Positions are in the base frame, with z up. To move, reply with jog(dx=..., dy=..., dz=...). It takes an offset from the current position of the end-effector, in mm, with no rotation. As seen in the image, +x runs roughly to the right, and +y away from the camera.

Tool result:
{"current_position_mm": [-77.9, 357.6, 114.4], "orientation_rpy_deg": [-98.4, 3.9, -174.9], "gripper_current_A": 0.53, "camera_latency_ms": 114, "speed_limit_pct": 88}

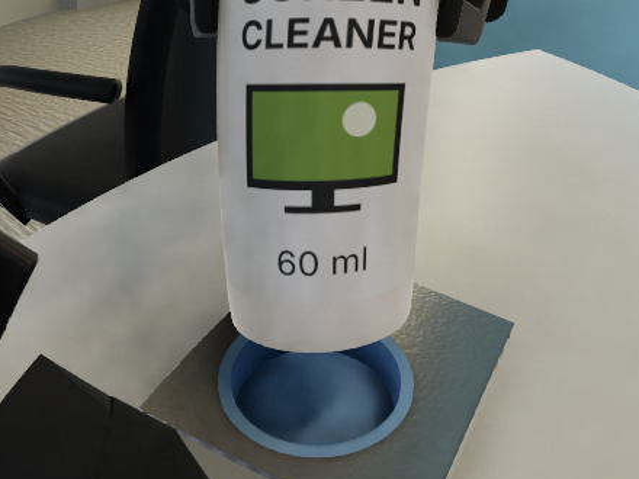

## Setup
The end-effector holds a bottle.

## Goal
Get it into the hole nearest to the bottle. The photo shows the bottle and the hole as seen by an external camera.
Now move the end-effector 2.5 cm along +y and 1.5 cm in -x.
jog(dx=-15.0, dy=25.0, dz=0.0)
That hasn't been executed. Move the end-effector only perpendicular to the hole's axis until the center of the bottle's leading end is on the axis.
jog(dx=-0.1, dy=0.0, dz=0.0)
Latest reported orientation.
[-98.4, 3.9, -174.9]
